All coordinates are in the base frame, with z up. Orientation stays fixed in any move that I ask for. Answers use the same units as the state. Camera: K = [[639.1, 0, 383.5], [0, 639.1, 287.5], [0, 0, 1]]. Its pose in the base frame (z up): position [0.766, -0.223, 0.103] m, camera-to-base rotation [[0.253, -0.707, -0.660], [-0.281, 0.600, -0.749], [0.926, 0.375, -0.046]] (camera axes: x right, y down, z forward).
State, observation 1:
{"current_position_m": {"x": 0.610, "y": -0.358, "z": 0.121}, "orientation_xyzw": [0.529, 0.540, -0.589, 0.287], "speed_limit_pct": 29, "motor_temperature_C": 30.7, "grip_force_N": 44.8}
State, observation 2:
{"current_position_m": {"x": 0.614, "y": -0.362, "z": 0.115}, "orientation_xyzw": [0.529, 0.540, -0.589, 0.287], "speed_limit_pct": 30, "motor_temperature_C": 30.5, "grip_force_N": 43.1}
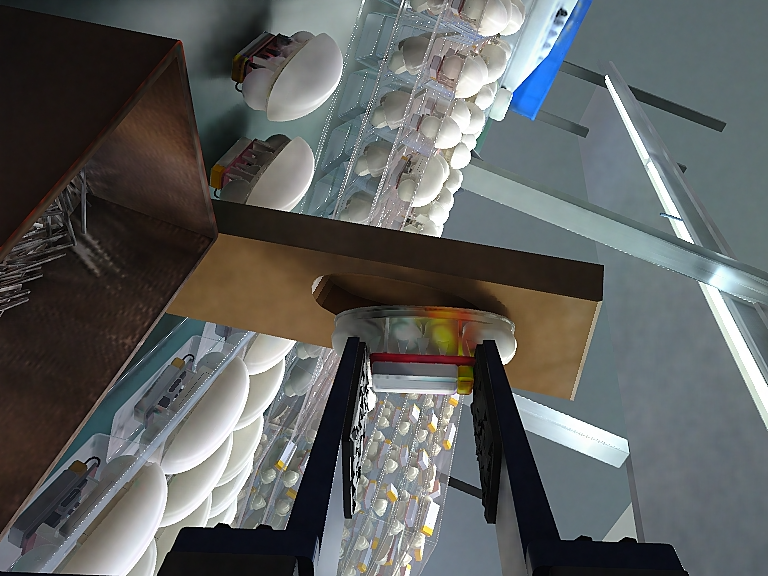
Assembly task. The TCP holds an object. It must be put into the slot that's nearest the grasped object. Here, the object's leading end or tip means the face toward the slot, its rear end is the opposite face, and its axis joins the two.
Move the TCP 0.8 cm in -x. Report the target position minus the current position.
{"x": -0.008, "y": 0.000, "z": 0.000}
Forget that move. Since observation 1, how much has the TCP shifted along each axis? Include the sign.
{"x": 0.004, "y": -0.004, "z": -0.006}
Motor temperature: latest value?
30.5 C
